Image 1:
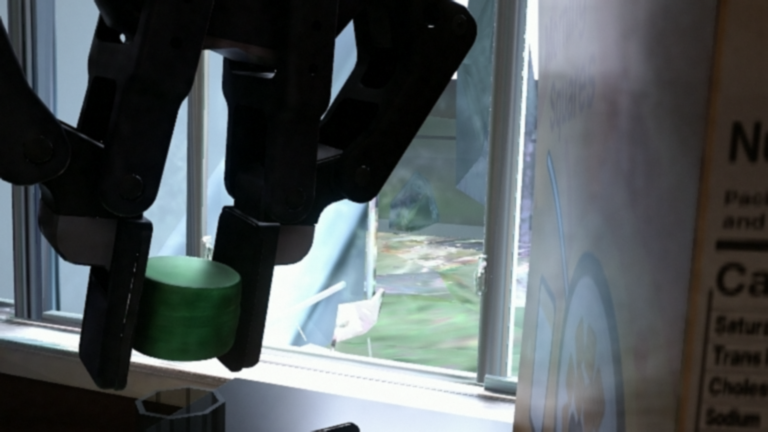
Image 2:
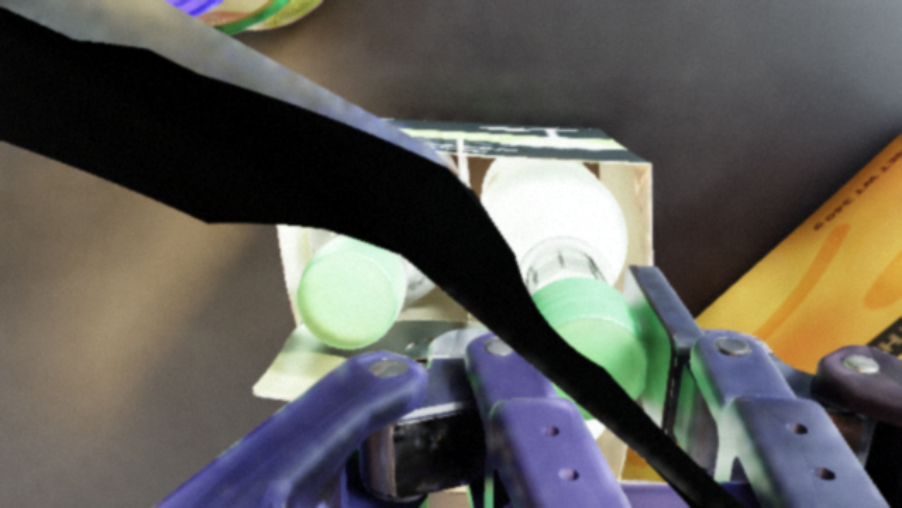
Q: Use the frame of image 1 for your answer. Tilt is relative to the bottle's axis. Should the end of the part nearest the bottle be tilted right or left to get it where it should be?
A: right
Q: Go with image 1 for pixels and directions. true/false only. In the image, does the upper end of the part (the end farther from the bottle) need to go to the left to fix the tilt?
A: true
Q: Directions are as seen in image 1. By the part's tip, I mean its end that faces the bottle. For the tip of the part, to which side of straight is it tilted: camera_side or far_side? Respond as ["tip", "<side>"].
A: ["tip", "far_side"]
